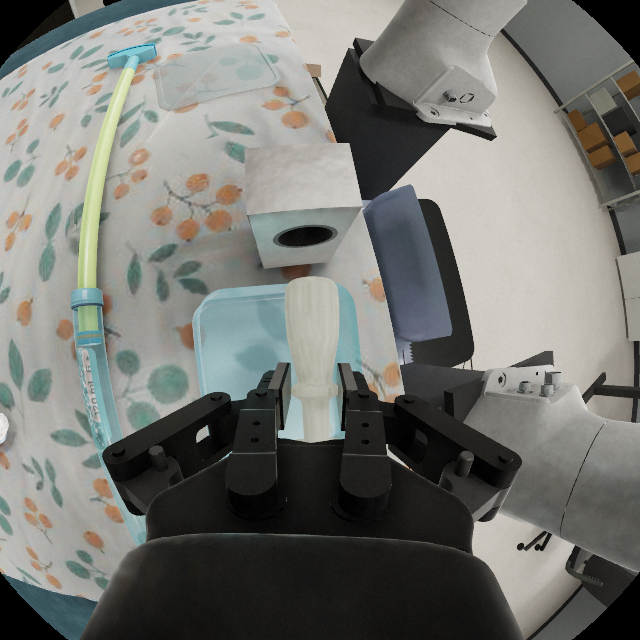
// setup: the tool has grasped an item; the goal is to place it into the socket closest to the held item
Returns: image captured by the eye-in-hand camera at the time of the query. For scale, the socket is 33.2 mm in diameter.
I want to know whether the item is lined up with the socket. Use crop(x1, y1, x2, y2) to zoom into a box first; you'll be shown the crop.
crop(150, 160, 460, 470)
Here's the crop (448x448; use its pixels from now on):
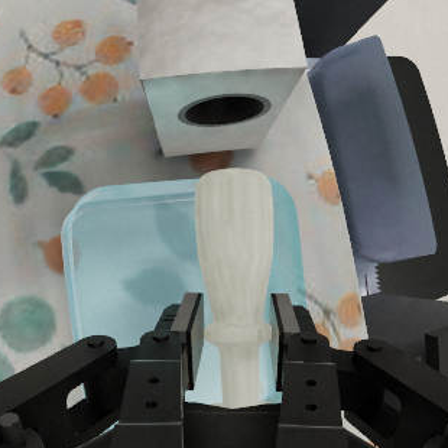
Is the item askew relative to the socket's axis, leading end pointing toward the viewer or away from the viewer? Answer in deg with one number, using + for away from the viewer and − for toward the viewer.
8
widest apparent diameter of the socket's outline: 80 px
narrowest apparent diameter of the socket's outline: 27 px
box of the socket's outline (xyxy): [184, 96, 264, 124]
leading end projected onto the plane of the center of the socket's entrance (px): (224, 112)
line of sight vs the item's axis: 72°
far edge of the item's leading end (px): (233, 188)
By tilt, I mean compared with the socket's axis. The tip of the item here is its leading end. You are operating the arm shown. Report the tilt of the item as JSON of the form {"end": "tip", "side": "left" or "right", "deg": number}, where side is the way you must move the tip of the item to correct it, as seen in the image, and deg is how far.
{"end": "tip", "side": "left", "deg": 5}
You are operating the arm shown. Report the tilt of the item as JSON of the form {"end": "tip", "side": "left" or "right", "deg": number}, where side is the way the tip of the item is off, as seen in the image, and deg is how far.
{"end": "tip", "side": "right", "deg": 5}
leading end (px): (232, 178)
